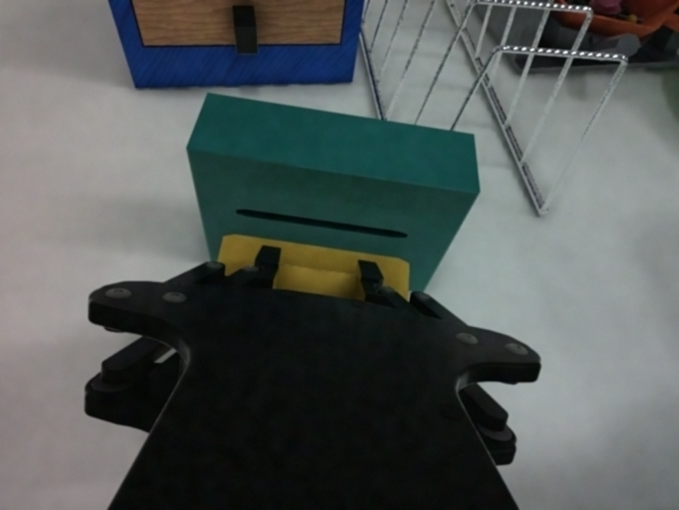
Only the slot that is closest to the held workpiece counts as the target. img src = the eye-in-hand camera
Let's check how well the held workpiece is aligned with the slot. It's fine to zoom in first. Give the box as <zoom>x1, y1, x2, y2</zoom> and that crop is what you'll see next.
<zoom>150, 80, 450, 380</zoom>
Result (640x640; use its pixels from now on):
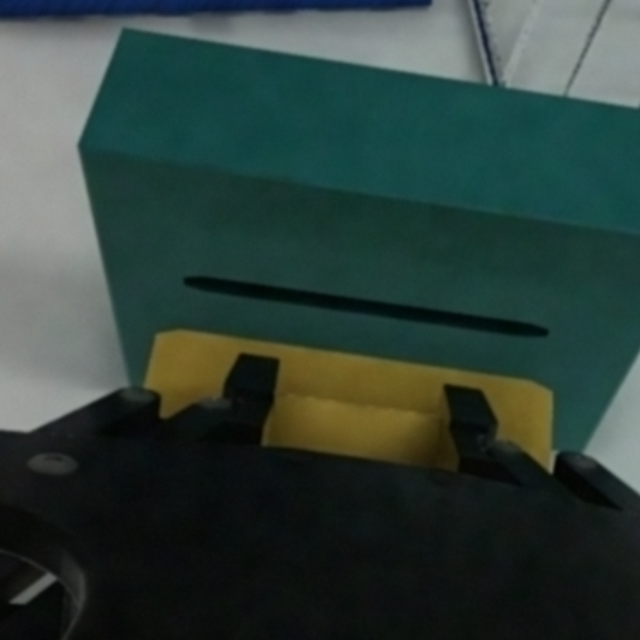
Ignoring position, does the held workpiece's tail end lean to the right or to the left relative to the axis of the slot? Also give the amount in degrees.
Right, 1°
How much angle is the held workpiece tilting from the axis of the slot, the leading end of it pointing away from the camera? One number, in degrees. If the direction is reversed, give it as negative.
-6
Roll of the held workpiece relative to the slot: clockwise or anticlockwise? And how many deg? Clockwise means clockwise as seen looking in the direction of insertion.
Clockwise, 2°
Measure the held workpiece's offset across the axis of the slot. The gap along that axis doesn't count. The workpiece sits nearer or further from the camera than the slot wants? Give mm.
Nearer, 7 mm.
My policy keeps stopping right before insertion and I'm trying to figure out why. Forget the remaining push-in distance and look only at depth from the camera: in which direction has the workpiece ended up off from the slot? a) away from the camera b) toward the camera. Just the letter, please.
b
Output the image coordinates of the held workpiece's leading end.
[358, 360]
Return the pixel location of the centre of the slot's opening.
[367, 307]
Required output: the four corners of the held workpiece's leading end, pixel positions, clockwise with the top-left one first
[158, 325], [553, 383], [546, 392], [160, 336]
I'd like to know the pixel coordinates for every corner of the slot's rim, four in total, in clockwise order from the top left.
[182, 273], [551, 326], [545, 340], [184, 288]
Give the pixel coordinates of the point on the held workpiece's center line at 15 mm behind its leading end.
[348, 436]
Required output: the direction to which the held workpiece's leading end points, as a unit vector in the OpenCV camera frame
[0.09, -0.88, 0.46]
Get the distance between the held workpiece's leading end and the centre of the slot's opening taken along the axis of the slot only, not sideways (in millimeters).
18 mm
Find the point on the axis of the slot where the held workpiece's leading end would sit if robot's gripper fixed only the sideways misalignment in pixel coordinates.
[357, 382]
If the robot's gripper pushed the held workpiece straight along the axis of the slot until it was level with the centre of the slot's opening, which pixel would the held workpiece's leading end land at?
[368, 283]
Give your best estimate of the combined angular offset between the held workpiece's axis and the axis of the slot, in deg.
6°
